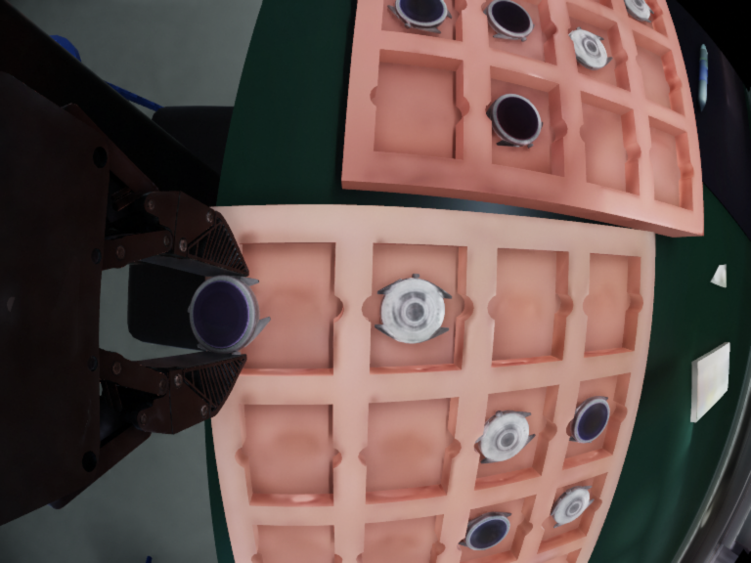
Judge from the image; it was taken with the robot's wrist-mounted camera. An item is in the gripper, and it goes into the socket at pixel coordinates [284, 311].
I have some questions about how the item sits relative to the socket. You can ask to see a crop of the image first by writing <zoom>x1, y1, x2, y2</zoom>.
<zoom>60, 150, 420, 510</zoom>
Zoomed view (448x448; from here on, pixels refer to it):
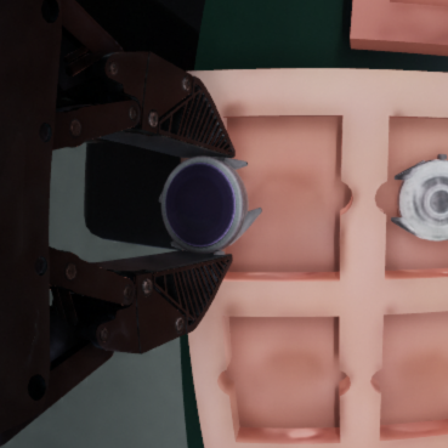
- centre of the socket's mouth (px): (278, 200)
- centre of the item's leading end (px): (209, 205)
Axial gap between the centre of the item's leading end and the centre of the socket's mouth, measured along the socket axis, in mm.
Unclear from nearly end-on: about 13 to 36 mm. A look from the side would help.
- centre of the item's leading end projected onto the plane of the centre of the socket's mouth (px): (218, 200)
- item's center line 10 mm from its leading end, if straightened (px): (203, 208)
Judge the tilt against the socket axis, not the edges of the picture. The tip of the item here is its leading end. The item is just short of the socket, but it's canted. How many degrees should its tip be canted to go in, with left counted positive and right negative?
+14°
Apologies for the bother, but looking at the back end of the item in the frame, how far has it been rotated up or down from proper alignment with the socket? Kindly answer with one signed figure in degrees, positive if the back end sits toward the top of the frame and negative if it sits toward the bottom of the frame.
+10°
